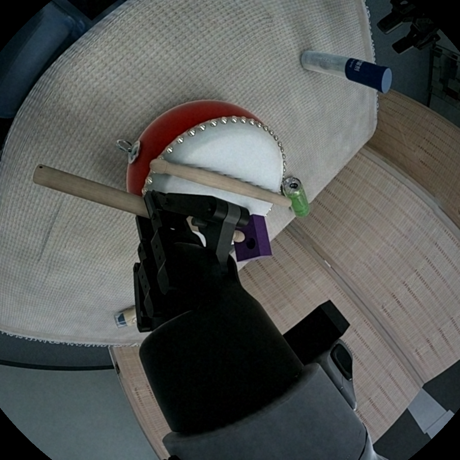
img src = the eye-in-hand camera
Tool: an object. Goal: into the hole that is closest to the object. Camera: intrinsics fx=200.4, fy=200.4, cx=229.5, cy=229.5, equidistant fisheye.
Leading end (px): (243, 238)
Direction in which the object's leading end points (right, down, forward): [0.76, 0.24, 0.61]
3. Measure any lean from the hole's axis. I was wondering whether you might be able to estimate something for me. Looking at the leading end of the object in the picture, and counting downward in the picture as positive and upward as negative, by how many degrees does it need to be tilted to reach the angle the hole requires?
-11°
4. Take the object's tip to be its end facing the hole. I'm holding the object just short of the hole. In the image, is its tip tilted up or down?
Down
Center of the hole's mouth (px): (250, 243)
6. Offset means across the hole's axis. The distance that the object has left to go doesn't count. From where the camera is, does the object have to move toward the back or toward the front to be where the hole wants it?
back
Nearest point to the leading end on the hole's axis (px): (240, 243)
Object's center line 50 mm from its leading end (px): (210, 228)
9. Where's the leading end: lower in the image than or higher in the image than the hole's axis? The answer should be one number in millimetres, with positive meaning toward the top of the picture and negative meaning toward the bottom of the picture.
6.6
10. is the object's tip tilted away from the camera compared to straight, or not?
no
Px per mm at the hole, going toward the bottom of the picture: 0.8
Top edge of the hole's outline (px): (250, 237)
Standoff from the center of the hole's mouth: 19.2 mm
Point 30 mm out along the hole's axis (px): (234, 243)
